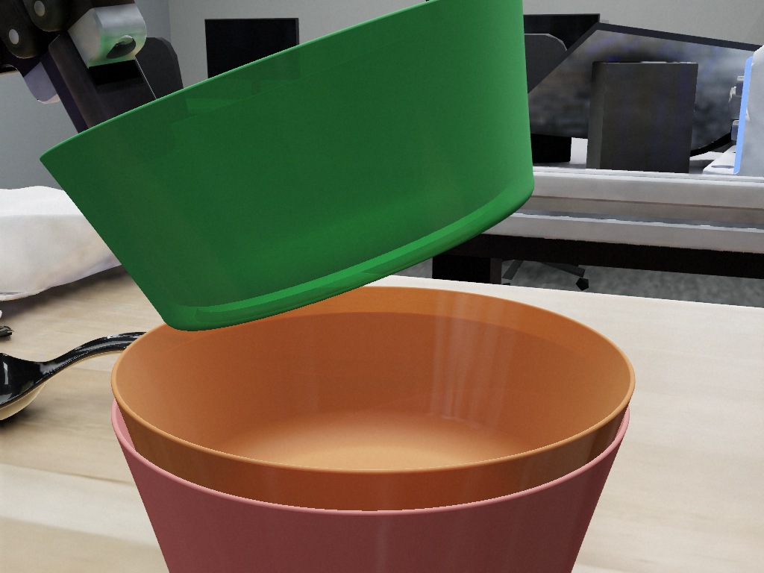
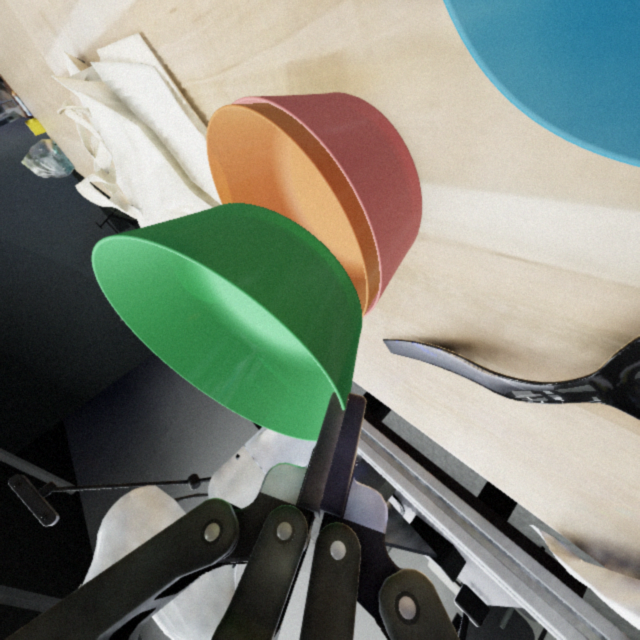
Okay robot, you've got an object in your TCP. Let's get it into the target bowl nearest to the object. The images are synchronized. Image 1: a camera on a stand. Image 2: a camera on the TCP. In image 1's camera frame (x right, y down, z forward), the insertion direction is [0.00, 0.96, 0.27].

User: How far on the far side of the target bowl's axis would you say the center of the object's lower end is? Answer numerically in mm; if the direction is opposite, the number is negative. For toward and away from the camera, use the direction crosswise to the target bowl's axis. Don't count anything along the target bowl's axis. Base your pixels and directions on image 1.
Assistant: +20.0
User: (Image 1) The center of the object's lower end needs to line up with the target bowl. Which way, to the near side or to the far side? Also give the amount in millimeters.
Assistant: 20.0 mm to the near side
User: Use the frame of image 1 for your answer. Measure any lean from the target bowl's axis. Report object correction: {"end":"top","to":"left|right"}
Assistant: {"end":"top","to":"right"}
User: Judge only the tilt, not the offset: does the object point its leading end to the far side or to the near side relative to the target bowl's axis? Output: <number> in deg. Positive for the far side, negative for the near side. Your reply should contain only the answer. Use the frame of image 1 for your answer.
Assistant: -4
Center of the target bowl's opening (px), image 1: x=373, y=357
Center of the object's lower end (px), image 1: x=351, y=255
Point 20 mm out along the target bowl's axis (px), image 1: x=373, y=275
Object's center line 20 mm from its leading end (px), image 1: x=323, y=180
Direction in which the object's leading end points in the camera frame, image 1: [0.34, 0.92, 0.19]
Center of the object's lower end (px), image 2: x=276, y=292
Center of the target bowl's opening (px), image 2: x=281, y=238
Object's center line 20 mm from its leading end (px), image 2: x=254, y=318
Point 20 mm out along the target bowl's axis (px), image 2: x=251, y=258
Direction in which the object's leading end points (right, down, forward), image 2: [0.45, -0.68, 0.58]
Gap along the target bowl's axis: 19.8 mm
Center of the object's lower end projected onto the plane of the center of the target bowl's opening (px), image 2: x=304, y=270
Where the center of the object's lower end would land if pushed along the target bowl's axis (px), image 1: x=351, y=330
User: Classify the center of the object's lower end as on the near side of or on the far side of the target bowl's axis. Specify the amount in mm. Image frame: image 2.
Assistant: 0.2 mm to the near side
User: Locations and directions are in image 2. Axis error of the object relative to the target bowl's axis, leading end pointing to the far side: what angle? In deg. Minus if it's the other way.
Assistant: +18
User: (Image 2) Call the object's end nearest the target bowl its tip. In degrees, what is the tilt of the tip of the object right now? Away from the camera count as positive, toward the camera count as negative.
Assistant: +18°
